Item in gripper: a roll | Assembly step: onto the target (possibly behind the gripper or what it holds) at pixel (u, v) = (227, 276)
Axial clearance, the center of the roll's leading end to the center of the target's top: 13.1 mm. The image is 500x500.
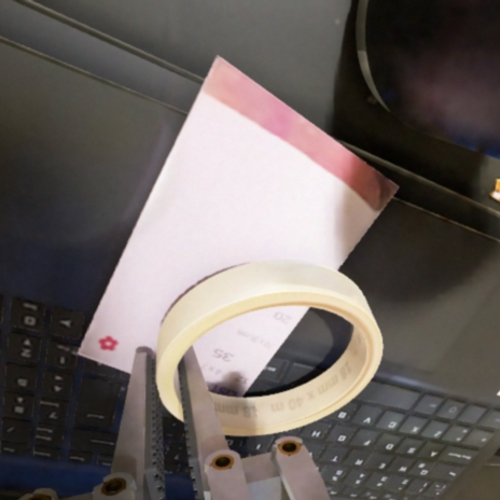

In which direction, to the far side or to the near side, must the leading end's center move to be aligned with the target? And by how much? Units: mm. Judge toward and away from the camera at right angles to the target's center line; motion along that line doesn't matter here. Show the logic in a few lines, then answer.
Leading end at (265, 344), target at (227, 276)
Gap along the axis ≈ 13.1 mm
Pushed straight on, it lands at (262, 328)
Its miss has a component of 57.6 px to the far side
Scale that way ≈ 1.89 px/mm
Offset = 57.6 / 1.89 = 30.5 mm
Answer: near side, 30.5 mm
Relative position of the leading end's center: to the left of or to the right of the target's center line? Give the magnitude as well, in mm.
right, 11.8 mm
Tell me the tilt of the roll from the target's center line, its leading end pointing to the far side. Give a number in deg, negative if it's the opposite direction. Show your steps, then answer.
Leading end at (265, 344)
10 mm back along its center line: (268, 360)
If it were straight, that would be at (268, 357)
The difference has a component of 3.6 px to the far side
At about 1.79 px/mm, that's 3.6 / 1.79 = 2.0 mm
Its rear end leans asin(2.0 / 10) = 12° that way, so its leading end points to the near side
Answer: -12
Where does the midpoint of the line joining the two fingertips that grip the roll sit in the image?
(168, 374)
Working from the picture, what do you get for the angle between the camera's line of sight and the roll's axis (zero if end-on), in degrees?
47°
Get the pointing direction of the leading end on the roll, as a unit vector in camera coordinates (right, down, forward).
[-0.16, -0.72, 0.67]
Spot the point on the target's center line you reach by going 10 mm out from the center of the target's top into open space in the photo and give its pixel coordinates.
(228, 286)
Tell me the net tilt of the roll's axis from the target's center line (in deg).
12°
